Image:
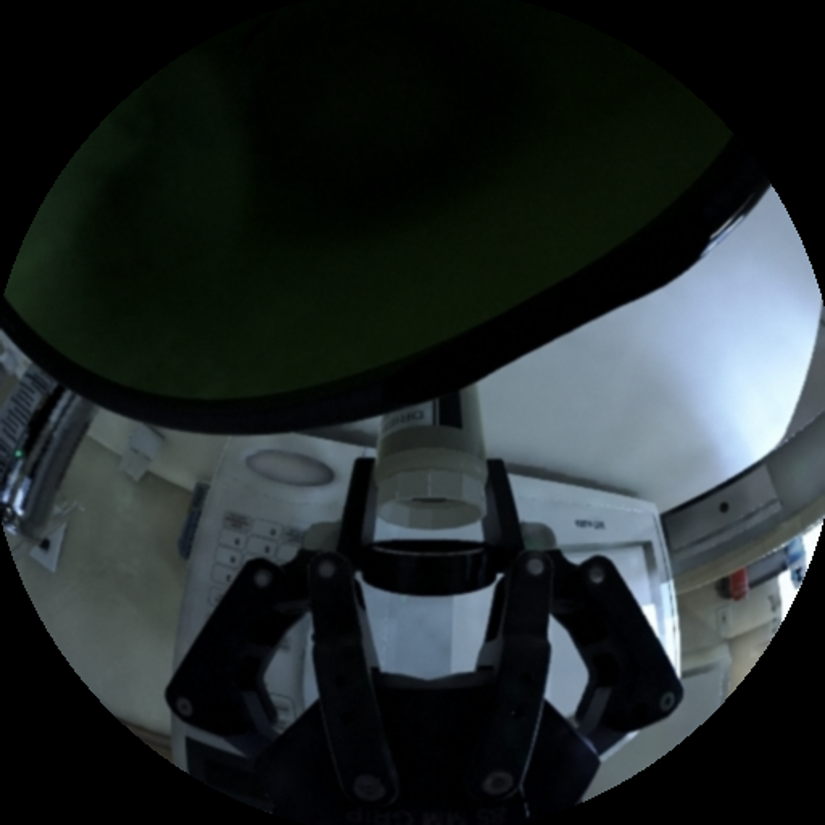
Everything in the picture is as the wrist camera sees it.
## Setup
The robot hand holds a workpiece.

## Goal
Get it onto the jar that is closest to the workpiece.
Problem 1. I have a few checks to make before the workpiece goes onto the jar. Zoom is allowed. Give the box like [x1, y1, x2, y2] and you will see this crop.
[290, 440, 490, 640]
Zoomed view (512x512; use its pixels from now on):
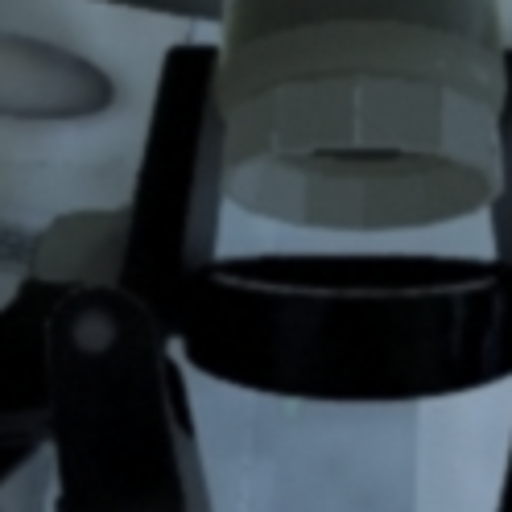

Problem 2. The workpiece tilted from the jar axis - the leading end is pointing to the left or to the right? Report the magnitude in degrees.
0 degrees

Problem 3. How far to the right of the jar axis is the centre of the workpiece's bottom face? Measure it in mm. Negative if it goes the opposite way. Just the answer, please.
-0.1

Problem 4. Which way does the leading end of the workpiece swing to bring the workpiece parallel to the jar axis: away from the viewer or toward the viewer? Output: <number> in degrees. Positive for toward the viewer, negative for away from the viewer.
-19

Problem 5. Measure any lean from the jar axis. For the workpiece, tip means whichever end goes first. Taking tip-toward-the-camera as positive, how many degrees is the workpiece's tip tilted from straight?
19 degrees

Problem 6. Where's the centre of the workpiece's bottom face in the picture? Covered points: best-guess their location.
(358, 269)

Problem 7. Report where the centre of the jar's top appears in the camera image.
(360, 195)

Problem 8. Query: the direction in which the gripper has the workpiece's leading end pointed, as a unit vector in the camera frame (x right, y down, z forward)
[0.02, -0.95, 0.32]

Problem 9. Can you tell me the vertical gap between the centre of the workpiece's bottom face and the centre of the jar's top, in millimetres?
10.7 mm

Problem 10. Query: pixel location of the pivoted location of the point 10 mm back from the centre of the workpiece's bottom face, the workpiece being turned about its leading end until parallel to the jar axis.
(356, 344)

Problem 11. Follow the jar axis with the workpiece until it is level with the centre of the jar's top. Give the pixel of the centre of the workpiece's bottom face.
(360, 193)
